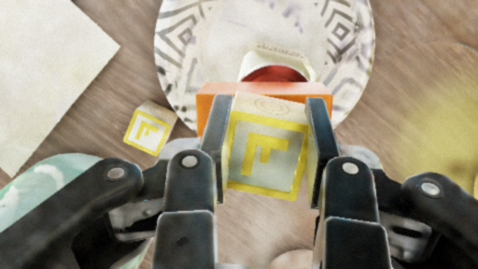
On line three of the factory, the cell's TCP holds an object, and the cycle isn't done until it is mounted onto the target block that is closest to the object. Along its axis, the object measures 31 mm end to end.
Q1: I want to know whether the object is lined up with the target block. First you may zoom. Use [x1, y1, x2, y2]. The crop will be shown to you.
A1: [120, 0, 370, 250]
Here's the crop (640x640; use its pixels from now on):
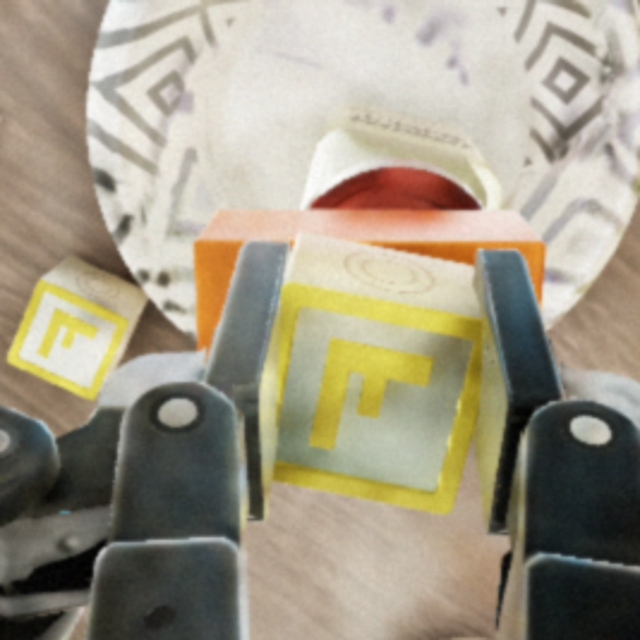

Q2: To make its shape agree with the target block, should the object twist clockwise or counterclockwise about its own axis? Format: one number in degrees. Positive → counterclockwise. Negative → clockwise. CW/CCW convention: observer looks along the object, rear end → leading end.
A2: 11

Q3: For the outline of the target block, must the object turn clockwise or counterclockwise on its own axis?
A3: Counterclockwise

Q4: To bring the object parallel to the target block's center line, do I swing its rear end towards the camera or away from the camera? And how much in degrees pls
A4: 0 deg

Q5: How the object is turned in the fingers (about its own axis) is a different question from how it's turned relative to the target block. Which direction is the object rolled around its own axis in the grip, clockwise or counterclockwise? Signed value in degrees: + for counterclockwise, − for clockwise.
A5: -10
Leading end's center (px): (368, 330)
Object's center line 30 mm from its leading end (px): (369, 401)
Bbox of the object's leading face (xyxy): [267, 229, 476, 424]
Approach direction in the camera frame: [0.05, -0.33, 0.94]
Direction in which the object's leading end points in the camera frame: [0.06, -0.34, 0.94]
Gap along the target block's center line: 0.004 m
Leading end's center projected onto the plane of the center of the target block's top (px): (368, 322)
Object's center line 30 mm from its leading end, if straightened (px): (372, 399)
